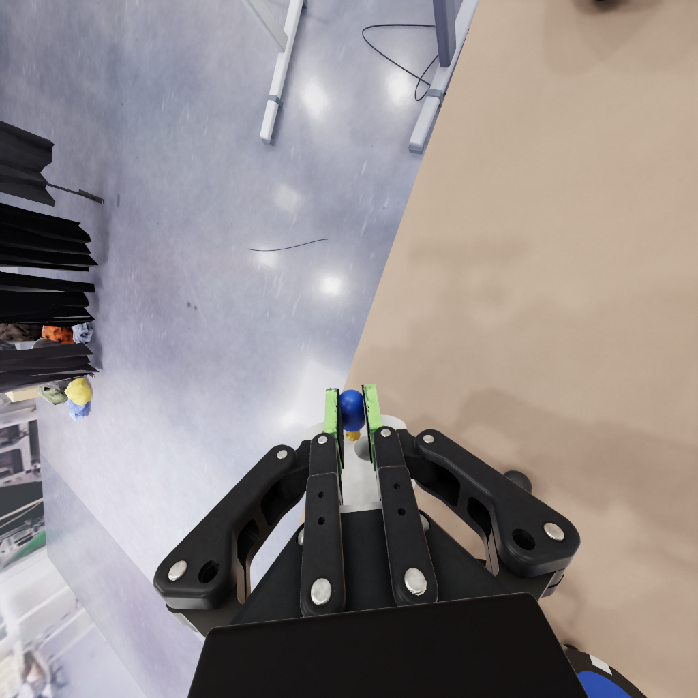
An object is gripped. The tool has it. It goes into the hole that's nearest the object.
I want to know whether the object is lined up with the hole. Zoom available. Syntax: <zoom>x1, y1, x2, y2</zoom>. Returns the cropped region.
<zoom>310, 380, 420, 490</zoom>
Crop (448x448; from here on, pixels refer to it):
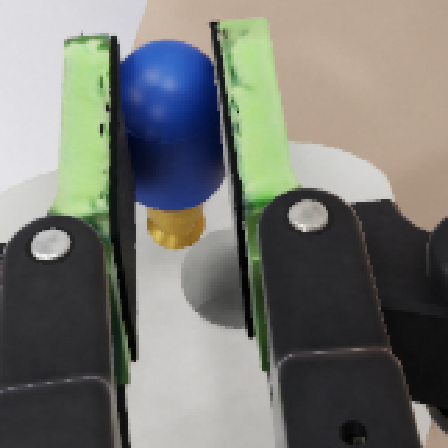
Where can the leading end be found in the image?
(176, 229)
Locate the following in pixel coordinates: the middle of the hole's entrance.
(235, 276)
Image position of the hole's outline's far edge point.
(233, 227)
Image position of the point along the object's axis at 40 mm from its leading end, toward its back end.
(165, 75)
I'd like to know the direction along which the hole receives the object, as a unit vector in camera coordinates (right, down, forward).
[0.04, 0.79, 0.62]
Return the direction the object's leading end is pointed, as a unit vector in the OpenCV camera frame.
[0.05, 0.79, 0.61]
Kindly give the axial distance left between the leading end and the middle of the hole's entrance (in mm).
12.9 mm
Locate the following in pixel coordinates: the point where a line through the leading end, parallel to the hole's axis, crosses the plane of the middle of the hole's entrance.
(179, 270)
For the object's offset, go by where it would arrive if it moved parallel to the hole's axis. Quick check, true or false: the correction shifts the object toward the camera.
True
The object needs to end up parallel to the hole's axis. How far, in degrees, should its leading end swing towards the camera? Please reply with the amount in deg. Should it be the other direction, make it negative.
0
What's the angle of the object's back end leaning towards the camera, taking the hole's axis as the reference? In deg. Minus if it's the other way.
0
